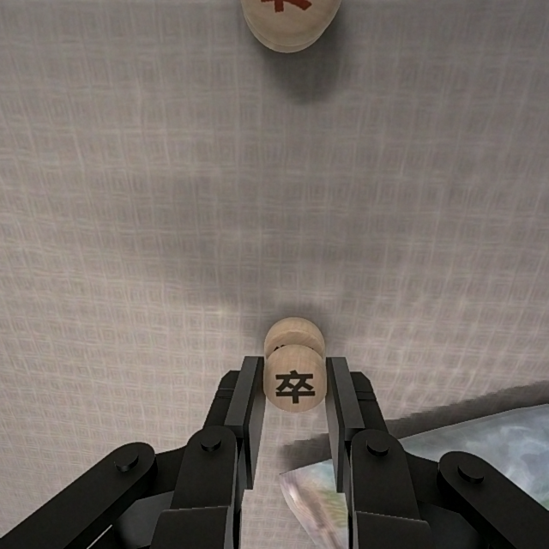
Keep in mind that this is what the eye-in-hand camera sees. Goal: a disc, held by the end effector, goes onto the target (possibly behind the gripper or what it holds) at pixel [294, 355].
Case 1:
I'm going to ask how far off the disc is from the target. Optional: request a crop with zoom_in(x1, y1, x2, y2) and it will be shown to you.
zoom_in(230, 300, 360, 430)
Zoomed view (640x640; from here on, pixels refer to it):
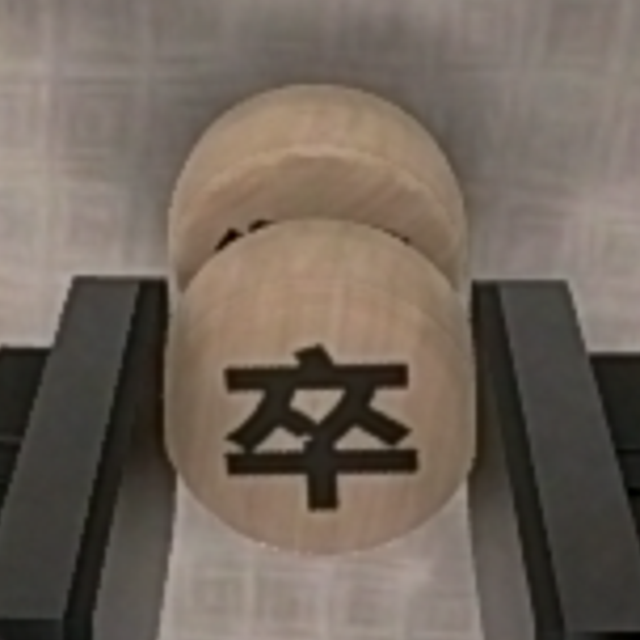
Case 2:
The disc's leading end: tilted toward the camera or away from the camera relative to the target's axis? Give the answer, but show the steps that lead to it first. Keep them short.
If it were straight, the disc would be seen about 42° from end-on
It's seen about 33° from end-on
Its rear end leans 42 - 33 = 9° toward the camera, so its leading end points away from the camera
Final answer: Away
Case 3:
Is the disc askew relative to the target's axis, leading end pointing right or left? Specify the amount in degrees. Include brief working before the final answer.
Leading end at (320, 344)
10 mm back along its center line: (319, 423)
If it were straight, that would be at (318, 439)
The difference has a component of 0.5 px right
At about 13.75 px/mm, that's 0.5 / 13.75 = 0.0 mm
Its rear end leans asin(0.0 / 10) = 0° that way
Final answer: 0 degrees
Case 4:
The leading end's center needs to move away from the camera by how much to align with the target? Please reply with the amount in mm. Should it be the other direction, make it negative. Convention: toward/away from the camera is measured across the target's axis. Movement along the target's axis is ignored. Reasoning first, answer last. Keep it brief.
Leading end at (320, 344), target at (315, 275)
Gap along the axis ≈ 4.4 mm
Pushed straight on, it lands at (321, 306)
Its miss has a component of 31.2 px away from the camera
Scale that way ≈ 9.87 px/mm
Offset = 31.2 / 9.87 = 3.2 mm
Final answer: -3.2
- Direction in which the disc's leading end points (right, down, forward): [0.07, -0.30, 0.95]
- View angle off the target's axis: 39 degrees
